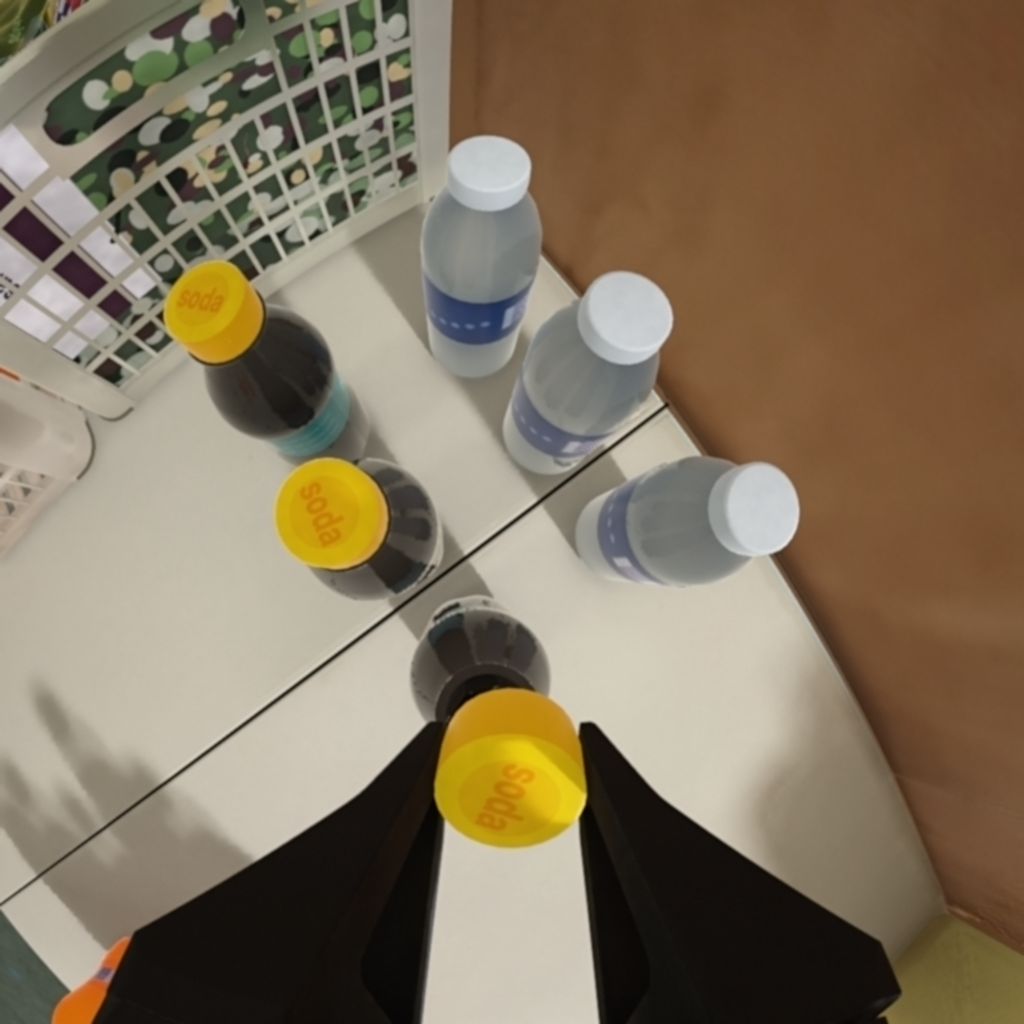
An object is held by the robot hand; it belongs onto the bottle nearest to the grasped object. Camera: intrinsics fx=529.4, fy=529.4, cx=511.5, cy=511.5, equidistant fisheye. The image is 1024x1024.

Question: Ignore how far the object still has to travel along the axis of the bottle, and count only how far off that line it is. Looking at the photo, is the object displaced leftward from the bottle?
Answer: No

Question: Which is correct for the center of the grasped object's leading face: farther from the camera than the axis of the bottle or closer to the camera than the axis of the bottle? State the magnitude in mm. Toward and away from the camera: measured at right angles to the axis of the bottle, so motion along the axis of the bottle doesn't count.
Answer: closer, 3.5 mm

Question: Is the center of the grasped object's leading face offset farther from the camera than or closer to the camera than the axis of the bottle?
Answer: closer

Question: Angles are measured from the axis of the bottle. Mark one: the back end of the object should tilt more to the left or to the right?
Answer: right

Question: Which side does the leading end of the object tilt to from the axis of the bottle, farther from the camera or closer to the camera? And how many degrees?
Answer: closer, 11.5°

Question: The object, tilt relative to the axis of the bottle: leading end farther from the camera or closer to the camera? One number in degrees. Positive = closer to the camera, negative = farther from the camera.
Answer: 11.5
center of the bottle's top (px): [491, 730]
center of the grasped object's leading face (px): [511, 745]
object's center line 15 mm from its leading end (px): [510, 787]
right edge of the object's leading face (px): [577, 733]
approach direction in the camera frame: [-0.10, 0.10, 0.99]
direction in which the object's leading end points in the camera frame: [0.01, -0.13, 0.99]
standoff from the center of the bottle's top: 24.2 mm
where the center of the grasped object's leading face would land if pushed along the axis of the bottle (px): [501, 714]
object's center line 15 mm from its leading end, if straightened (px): [520, 771]
